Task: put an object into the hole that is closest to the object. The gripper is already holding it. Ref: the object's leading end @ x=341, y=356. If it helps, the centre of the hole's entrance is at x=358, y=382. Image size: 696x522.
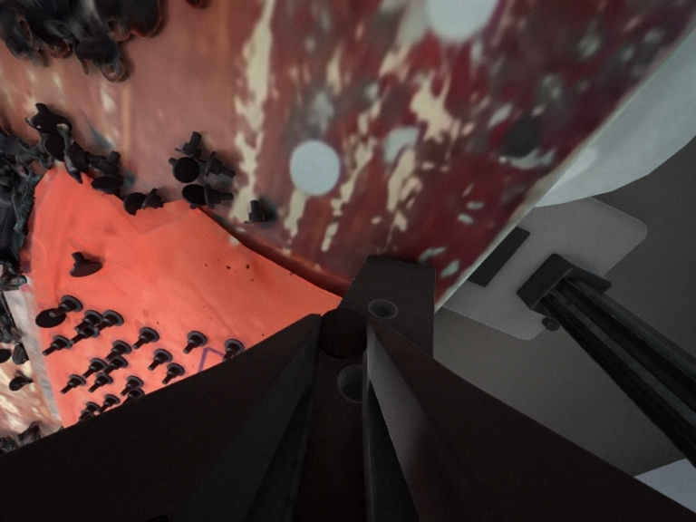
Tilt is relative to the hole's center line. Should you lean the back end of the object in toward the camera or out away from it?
away

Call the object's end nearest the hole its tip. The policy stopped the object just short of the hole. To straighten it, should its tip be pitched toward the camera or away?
Its tip should be pitched toward the camera.

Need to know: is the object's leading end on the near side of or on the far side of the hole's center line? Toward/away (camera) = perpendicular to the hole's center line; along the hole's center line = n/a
far side
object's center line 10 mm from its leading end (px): x=342, y=336
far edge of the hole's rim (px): x=359, y=366
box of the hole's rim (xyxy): [339, 366, 377, 401]
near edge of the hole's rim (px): x=357, y=401
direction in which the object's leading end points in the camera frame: [-0.07, 0.77, 0.64]
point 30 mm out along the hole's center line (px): x=369, y=299

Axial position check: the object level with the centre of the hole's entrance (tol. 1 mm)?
no
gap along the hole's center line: 8.3 mm
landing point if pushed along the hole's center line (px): x=339, y=376
